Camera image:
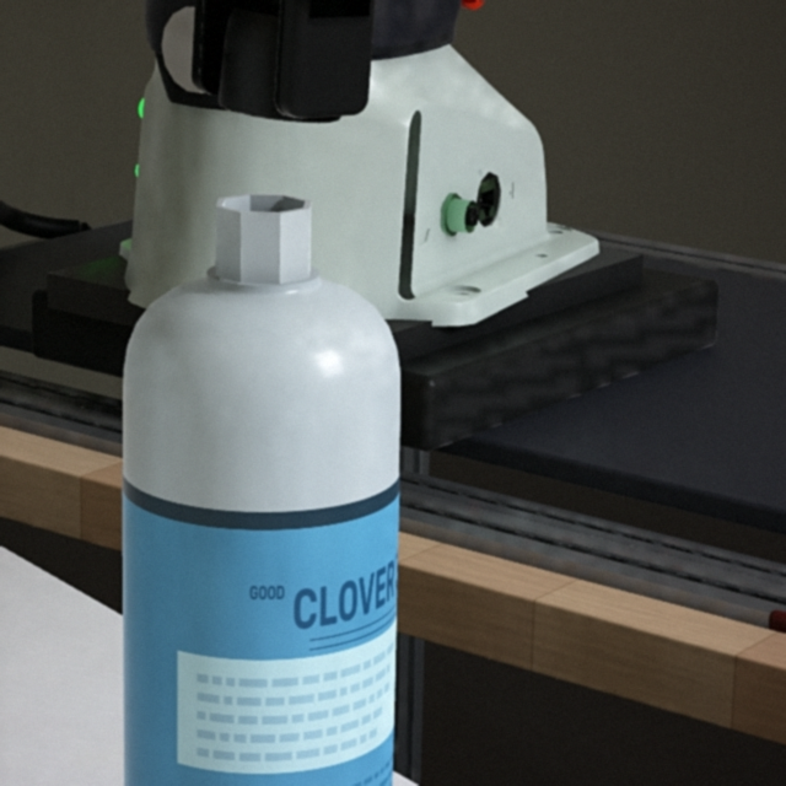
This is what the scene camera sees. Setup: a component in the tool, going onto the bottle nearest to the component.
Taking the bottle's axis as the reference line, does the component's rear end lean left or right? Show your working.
Bottom at (279, 113)
10 mm back along its center line: (284, 68)
If it were straight, that would be at (280, 68)
The difference has a component of 4.8 px right
At about 4.53 px/mm, that's 4.8 / 4.53 = 1.1 mm
Its rear end leans asin(1.1 / 10) = 6° that way, so its bottom points left
=> right

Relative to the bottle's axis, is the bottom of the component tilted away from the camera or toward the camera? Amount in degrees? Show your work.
Bottom at (279, 113)
10 mm back along its center line: (284, 68)
If it were straight, that would be at (280, 68)
The difference has a component of 0.4 px away from the camera
At about 0.74 px/mm, that's 0.4 / 0.74 = 0.5 mm
Its rear end leans asin(0.5 / 10) = 3° that way, so its bottom points toward the camera
=> toward, 3°
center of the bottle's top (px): (263, 203)
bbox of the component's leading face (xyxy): [217, 103, 341, 124]
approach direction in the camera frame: [-0.02, 0.96, 0.27]
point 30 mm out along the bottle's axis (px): (265, 71)
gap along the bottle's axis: 21.1 mm
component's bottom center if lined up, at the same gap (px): (264, 110)
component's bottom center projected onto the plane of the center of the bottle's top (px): (278, 206)
